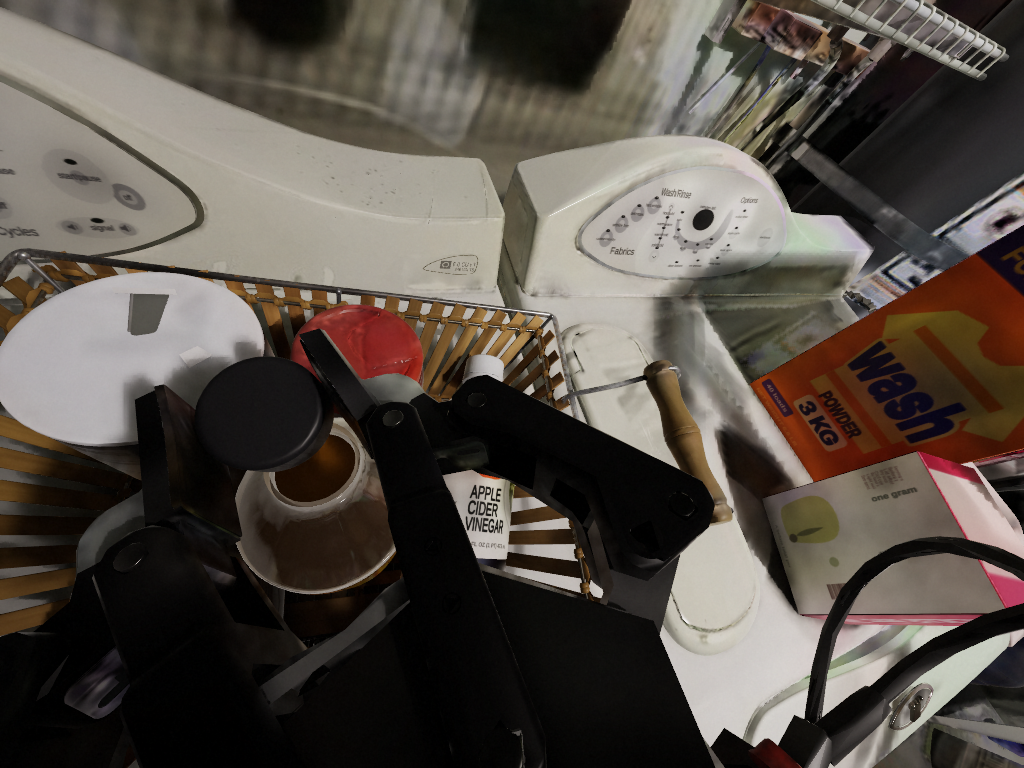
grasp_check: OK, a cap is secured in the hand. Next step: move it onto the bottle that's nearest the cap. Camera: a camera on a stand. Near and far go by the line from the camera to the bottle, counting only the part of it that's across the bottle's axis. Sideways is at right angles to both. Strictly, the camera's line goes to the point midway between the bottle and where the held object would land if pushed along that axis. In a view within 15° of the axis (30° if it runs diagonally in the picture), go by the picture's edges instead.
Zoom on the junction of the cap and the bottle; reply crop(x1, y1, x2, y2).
crop(120, 280, 400, 560)
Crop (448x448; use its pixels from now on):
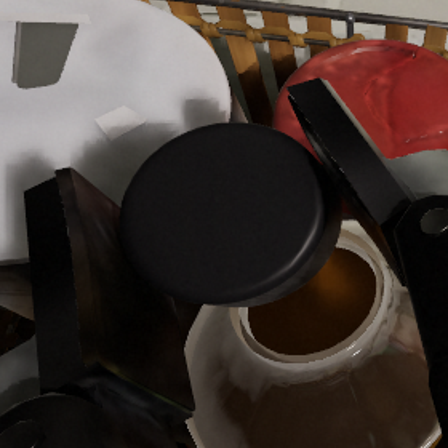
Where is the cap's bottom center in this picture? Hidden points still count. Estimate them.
[252, 220]
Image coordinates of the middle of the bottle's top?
[309, 289]
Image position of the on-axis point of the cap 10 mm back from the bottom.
[234, 210]
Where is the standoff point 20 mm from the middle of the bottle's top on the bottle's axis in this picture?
[291, 250]
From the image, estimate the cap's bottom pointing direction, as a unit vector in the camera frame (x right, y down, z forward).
[-0.29, 0.25, 0.92]
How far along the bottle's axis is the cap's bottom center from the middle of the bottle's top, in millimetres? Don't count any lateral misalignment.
8 mm
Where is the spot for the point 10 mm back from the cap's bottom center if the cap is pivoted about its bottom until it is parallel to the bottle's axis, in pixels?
[239, 196]
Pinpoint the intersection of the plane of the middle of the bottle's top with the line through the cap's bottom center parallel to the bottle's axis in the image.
[261, 237]
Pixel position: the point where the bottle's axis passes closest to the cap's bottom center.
[303, 276]
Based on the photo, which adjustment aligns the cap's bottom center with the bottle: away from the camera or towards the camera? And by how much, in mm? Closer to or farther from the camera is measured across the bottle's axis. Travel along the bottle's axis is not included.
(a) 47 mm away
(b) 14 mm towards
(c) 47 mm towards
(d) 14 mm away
b
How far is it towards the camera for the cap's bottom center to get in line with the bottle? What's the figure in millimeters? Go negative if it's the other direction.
14
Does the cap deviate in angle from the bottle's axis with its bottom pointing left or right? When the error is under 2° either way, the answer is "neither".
Right
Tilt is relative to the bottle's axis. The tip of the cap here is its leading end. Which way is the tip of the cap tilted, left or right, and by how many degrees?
Right, 8 degrees
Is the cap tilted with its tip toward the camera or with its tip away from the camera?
It's tilted 12° with its tip away from the camera.
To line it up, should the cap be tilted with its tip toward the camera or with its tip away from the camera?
Tilt it 12° with its tip toward the camera.
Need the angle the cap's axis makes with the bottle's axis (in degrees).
14
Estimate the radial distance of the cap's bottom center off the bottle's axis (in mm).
14
